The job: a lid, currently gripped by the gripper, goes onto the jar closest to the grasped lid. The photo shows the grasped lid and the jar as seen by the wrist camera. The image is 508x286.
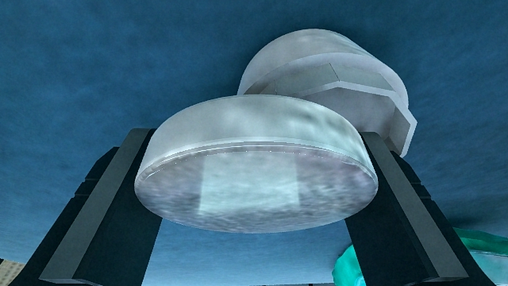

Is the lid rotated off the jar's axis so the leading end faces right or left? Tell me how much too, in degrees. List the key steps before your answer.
Leading end at [255, 168]
10 mm back along its center line: [255, 203]
If it were straight, that would be at [255, 201]
The difference has a component of 0.8 px left
At about 3.84 px/mm, that's 0.8 / 3.84 = 0.2 mm
Its rear end leans asin(0.2 / 10) = 1° that way, so its leading end points right
So: Right, 1 deg
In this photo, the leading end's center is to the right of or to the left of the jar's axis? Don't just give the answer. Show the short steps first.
Leading end at [255, 168], jar at [318, 158]
Gap along the axis ≈ 3.2 mm
Pushed straight on, it lands at [255, 160]
Its miss has a component of 62.5 px left
Scale that way ≈ 3.4 px/mm
Offset = 62.5 / 3.4 = 18.4 mm
So: Left
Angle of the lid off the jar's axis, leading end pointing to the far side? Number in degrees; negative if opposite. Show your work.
If it were straight, the lid would be seen about 54° from end-on
It's seen about 61° from end-on
Its rear end leans 61 - 54 = 7° to the far side, so its leading end points to the near side
So: -7
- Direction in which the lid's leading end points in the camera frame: [0.00, -0.81, 0.59]
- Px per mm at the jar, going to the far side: 2.1
